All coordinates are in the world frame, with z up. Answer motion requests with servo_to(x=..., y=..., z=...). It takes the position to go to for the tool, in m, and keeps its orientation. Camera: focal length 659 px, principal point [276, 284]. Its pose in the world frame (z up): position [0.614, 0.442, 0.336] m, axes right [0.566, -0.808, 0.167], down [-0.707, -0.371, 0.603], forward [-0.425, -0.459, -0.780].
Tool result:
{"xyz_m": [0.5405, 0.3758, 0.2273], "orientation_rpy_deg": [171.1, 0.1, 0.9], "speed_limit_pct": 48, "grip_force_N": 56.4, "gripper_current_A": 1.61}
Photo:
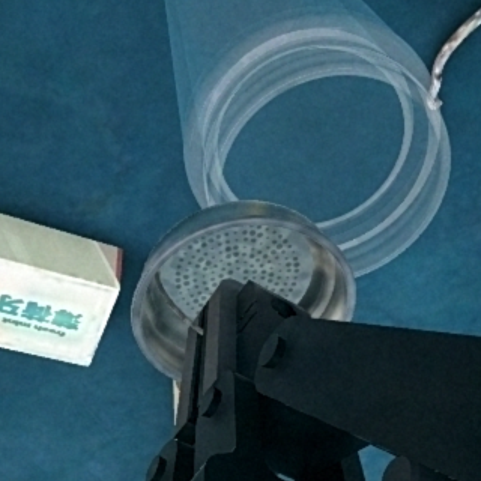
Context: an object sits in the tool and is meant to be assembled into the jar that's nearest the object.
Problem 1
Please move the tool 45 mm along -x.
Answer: servo_to(x=0.4955, y=0.3758, z=0.2273)
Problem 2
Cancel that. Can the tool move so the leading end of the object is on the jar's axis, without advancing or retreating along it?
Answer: servo_to(x=0.5707, y=0.3681, z=0.2273)
